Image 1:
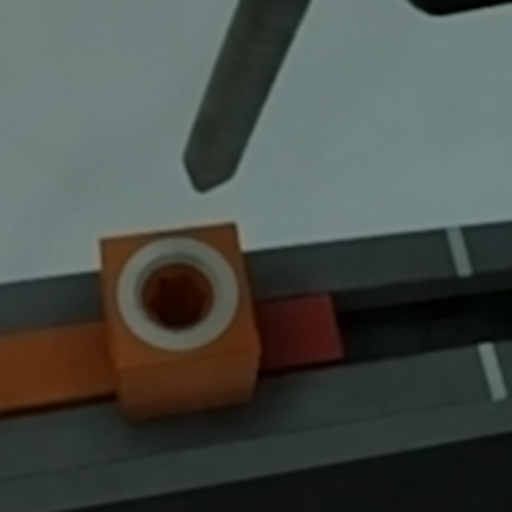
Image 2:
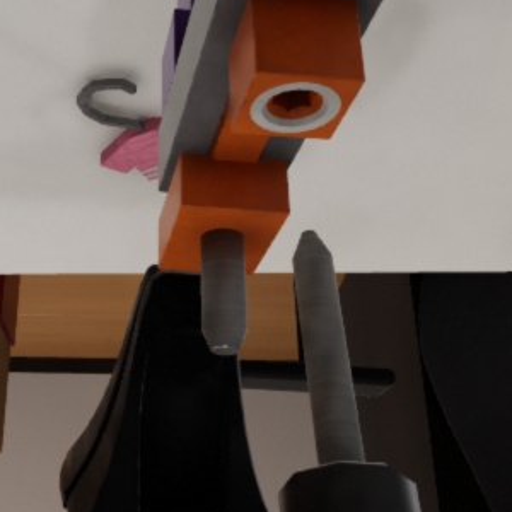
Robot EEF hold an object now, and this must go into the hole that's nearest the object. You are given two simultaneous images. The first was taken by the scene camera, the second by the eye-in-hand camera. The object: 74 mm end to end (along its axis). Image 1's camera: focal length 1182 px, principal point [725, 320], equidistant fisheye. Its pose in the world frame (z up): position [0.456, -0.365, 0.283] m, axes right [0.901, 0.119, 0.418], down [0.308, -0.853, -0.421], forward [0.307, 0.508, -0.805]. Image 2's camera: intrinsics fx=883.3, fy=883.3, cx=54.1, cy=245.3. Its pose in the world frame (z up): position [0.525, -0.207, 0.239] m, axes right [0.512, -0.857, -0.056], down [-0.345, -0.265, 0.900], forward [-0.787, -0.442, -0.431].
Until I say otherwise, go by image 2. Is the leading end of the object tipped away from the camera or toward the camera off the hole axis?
away

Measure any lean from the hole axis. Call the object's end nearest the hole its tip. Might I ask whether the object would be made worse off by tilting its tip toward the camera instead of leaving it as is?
No

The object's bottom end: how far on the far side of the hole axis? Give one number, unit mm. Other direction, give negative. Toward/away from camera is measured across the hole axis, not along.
-2

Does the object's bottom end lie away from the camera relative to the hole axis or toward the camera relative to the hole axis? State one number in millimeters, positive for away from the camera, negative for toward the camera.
-2

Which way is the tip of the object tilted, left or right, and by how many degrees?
Left, 3 degrees

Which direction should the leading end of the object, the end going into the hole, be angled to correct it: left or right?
right

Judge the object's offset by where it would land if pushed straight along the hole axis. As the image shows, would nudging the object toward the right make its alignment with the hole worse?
Yes

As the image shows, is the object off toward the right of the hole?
Yes
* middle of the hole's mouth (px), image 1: [177, 292]
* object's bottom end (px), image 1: [200, 186]
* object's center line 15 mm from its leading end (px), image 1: [232, 103]
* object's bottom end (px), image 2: [308, 232]
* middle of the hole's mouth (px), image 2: [294, 108]
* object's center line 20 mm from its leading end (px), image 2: [324, 345]
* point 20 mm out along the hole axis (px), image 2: [302, 212]
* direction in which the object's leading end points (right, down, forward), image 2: [0.04, -0.82, 0.56]
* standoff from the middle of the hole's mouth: 25 mm
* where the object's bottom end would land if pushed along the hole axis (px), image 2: [298, 102]
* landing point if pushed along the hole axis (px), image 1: [192, 291]

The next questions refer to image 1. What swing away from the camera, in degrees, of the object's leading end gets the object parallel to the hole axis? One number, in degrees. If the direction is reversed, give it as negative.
2

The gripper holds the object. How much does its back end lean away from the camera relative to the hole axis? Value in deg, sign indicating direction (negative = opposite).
2
